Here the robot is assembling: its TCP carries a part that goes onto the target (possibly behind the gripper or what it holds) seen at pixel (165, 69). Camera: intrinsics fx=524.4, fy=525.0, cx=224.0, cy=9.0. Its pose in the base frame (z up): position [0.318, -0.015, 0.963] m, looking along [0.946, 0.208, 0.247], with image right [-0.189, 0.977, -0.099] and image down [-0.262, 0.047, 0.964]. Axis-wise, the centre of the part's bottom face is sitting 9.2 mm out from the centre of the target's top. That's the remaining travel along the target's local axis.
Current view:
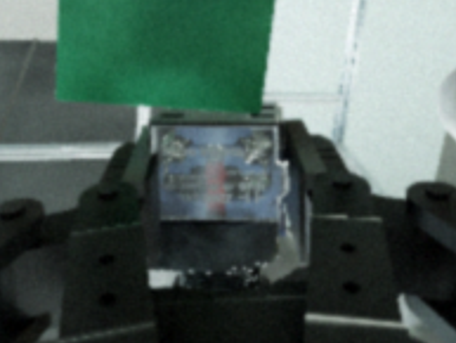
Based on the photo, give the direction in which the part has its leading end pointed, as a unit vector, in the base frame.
[0.26, -0.07, -0.96]
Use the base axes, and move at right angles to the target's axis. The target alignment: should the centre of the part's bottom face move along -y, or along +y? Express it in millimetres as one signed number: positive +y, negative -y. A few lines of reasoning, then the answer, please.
Move right ≈ -15.7 mm, along [-0.17, 0.99, 0.00]
Move farther from the camera ≈ 3.9 mm, along [0.99, 0.17, 0.00]
y: -15.7 × 0.99 + 3.9 × 0.17 = -14.9 mm
So: -14.9
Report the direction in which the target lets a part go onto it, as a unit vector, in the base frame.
[0.00, 0.00, -1.00]
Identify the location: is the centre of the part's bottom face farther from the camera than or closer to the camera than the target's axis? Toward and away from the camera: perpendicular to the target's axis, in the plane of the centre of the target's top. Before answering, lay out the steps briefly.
Leading end at (219, 111), target at (165, 69)
Gap along the axis ≈ 9.2 mm
Pushed straight on, it lands at (222, 79)
Its miss has a component of 5.4 px closer to the camera
Scale that way ≈ 1.38 px/mm
Offset = 5.4 / 1.38 = 3.9 mm
So: Closer
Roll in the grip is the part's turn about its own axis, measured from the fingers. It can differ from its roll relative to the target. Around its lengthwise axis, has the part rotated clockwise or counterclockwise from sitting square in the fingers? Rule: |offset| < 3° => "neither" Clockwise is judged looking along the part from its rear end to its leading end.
Counterclockwise
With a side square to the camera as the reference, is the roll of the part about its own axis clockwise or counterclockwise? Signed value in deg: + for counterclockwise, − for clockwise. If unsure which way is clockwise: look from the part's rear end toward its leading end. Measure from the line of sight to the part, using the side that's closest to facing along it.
+7
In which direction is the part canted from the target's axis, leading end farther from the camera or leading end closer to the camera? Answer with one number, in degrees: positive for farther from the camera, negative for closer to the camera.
+14
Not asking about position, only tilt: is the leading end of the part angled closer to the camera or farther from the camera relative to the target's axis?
Farther
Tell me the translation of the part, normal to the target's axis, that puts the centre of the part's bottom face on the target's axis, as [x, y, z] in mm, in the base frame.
[6.5, -14.9, 0.0]
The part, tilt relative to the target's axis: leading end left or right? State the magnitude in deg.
7° left
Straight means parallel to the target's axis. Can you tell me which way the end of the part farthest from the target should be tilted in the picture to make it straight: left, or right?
Left
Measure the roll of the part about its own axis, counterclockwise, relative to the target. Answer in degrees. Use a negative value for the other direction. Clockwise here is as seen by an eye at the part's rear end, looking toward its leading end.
+10
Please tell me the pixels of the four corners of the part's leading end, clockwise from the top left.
(143, 122), (166, 102), (283, 102), (284, 122)
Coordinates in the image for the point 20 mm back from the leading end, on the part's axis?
(221, 184)
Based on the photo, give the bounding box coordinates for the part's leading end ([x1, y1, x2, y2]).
[143, 102, 284, 122]
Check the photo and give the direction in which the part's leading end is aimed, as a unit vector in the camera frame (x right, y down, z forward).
[-0.02, -1.00, -0.01]
